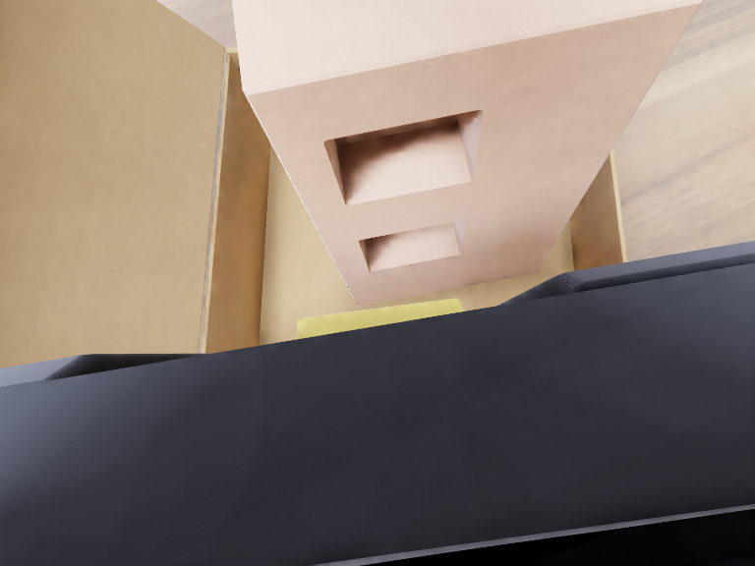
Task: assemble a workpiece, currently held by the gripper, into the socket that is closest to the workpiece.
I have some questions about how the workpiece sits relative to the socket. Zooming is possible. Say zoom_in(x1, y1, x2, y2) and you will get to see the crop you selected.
zoom_in(170, 0, 630, 460)
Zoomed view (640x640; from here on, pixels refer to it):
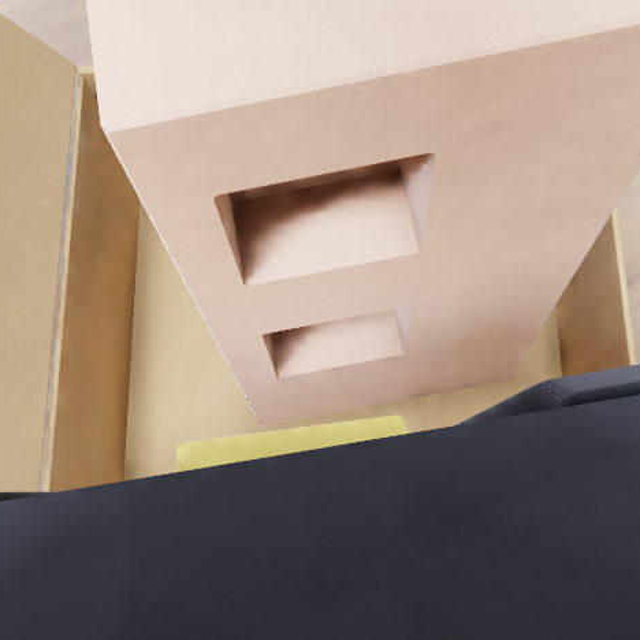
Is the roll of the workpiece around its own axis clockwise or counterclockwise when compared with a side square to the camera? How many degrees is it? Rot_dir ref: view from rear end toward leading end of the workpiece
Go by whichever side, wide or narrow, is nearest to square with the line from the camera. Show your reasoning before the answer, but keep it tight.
Across its leading end, its midline runs from (187, 474) to (389, 447)
Square to the camera, that would run from (187, 475) to (390, 445)
So it's rolled about 3° clockwise
Answer: Clockwise, 3 degrees
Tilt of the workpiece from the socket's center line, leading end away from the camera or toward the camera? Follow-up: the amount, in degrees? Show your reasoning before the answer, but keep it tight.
Leading end at (289, 460)
10 mm back along its center line: (299, 528)
If it were straight, that would be at (301, 529)
The difference has a component of 0.9 px toward the camera
At about 0.94 px/mm, that's 0.9 / 0.94 = 1.0 mm
Its rear end leans asin(1.0 / 10) = 6° that way, so its leading end points away from the camera
Answer: Away, 6 degrees
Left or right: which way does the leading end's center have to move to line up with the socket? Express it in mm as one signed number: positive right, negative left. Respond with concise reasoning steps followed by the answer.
Leading end at (289, 460), socket at (328, 227)
Gap along the axis ≈ 38.2 mm
Pushed straight in, it lands at (248, 225)
Its miss has a component of 78.1 px left
Scale that way ≈ 6.23 px/mm
Offset = 78.1 / 6.23 = 12.5 mm
Answer: 12.5
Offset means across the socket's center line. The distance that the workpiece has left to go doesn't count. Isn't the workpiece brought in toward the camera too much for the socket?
Yes
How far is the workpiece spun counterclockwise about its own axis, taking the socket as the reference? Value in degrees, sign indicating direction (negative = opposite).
-7
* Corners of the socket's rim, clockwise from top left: (212, 196), (436, 151), (420, 252), (244, 286)
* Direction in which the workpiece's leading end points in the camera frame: [-0.14, -0.92, 0.37]
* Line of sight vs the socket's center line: 63 degrees
